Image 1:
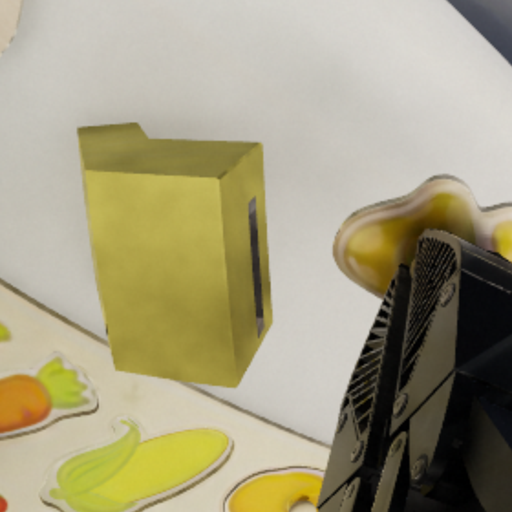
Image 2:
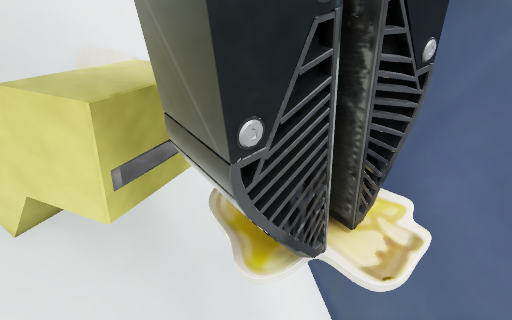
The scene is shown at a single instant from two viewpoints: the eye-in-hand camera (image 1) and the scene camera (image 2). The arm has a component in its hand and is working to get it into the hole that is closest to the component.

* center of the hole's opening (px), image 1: (256, 269)
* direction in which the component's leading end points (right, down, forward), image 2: [-0.92, -0.16, 0.35]
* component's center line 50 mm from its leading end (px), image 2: (363, 225)
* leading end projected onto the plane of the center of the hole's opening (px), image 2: (165, 179)
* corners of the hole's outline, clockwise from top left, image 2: (119, 167), (185, 131), (186, 146), (122, 185)
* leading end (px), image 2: (213, 192)
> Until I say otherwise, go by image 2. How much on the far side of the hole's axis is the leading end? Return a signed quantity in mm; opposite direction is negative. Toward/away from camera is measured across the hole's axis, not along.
+8.1
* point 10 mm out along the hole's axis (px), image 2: (182, 161)
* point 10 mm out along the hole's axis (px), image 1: (290, 271)
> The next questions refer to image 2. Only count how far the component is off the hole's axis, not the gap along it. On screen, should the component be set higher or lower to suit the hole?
higher
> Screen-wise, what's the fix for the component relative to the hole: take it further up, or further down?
Take it further up on the screen.
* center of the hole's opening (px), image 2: (157, 155)
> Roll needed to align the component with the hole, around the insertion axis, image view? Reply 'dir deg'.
cw 12
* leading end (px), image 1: (333, 249)
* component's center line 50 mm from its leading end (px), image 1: (508, 255)
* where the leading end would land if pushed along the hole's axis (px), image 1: (265, 246)
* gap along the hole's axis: 20.1 mm
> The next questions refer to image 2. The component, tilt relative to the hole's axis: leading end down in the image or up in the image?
down
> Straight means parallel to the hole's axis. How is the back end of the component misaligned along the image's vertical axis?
Tilted up
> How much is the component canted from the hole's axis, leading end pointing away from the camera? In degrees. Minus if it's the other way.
+1
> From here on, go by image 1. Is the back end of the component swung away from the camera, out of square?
No
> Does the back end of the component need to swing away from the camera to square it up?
Yes
